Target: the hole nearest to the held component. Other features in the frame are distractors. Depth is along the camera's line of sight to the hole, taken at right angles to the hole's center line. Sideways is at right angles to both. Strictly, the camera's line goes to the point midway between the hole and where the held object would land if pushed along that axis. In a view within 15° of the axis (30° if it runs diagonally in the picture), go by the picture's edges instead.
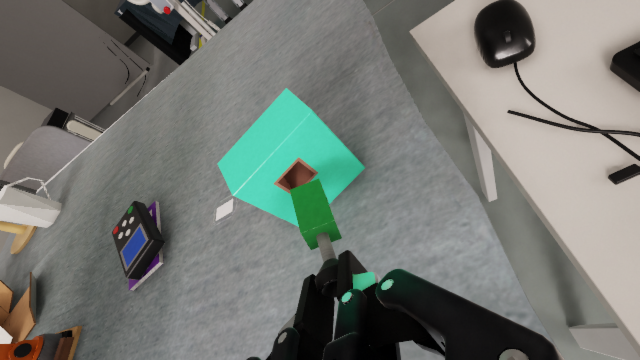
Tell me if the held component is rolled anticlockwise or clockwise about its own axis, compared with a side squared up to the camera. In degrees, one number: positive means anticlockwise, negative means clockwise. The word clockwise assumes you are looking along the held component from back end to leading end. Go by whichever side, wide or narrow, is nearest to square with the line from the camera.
5
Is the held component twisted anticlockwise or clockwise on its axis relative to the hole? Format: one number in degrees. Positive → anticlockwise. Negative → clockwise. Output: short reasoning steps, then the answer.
Across its leading end, its midline runs from x=294, y=199 to x=322, y=187
Matched to the hole, that would run from x=297, y=201 to x=320, y=185
So it's rolled about 20° clockwise
So: -20
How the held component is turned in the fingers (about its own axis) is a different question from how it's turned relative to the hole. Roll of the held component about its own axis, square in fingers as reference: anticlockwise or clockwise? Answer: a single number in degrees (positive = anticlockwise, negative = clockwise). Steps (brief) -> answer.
Across its leading end, its midline runs from x=294, y=199 to x=322, y=187
Square in the fingers, that would run from x=297, y=201 to x=320, y=185
So it's rolled about 20° clockwise
So: -20
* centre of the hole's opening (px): x=296, y=178
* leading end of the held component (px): x=308, y=193
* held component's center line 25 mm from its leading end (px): x=317, y=220
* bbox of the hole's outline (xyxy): [277, 160, 314, 193]
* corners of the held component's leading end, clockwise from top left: x=289, y=189, x=318, y=178, x=326, y=197, x=299, y=207
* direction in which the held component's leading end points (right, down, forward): [-0.25, -0.67, 0.70]
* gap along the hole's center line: 21.4 mm
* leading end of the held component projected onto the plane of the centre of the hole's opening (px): x=295, y=176
